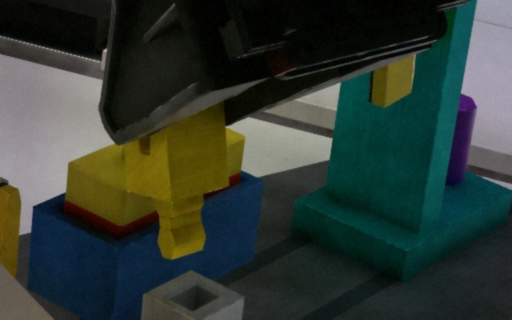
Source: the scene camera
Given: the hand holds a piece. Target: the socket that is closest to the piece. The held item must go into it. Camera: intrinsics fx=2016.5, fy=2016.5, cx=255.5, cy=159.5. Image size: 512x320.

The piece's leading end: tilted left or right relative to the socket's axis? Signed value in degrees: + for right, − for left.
+10
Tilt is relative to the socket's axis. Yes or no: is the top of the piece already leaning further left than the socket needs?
yes
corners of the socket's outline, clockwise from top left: (164, 296), (196, 280), (223, 293), (192, 310)
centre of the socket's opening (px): (194, 294)
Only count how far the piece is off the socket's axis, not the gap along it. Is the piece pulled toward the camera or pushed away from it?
pulled
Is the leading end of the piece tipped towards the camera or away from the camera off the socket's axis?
towards
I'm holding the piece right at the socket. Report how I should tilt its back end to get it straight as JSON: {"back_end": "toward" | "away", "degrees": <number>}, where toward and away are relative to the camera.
{"back_end": "toward", "degrees": 11}
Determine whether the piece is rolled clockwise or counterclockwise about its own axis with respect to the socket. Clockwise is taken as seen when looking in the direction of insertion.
clockwise
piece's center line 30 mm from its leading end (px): (175, 153)
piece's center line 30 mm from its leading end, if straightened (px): (193, 161)
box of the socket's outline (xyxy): [164, 280, 223, 310]
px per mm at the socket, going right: 3.4
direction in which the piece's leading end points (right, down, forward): [0.06, 0.97, 0.26]
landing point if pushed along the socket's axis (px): (178, 296)
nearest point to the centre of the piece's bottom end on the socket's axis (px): (199, 252)
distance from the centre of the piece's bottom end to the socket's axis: 5 mm
